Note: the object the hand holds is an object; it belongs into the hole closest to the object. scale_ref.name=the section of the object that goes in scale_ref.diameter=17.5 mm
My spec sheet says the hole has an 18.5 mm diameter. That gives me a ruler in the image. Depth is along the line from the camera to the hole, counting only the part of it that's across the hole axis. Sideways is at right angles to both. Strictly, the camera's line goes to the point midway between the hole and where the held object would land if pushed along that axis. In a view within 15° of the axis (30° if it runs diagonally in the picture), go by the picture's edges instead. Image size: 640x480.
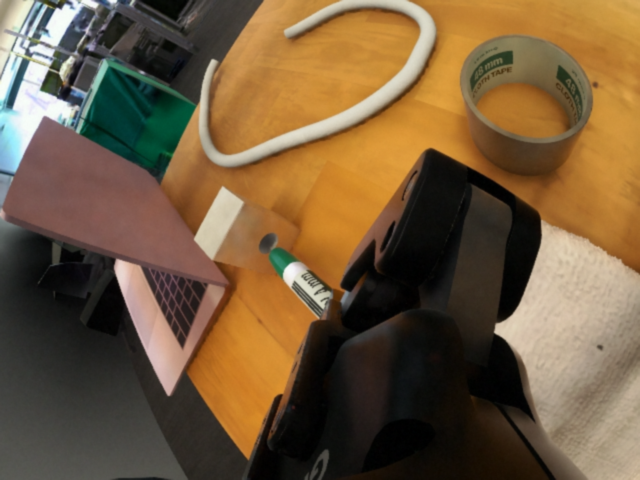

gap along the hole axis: 12.0 mm
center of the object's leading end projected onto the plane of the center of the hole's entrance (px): (267, 247)
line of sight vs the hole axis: 49°
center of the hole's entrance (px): (268, 243)
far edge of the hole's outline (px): (274, 248)
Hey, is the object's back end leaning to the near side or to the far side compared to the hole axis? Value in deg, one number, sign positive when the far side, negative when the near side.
-21
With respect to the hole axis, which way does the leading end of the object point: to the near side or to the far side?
far side
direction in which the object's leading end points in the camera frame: [-0.47, -0.33, 0.82]
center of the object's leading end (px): (276, 255)
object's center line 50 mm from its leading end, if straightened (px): (323, 292)
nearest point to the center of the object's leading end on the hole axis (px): (278, 251)
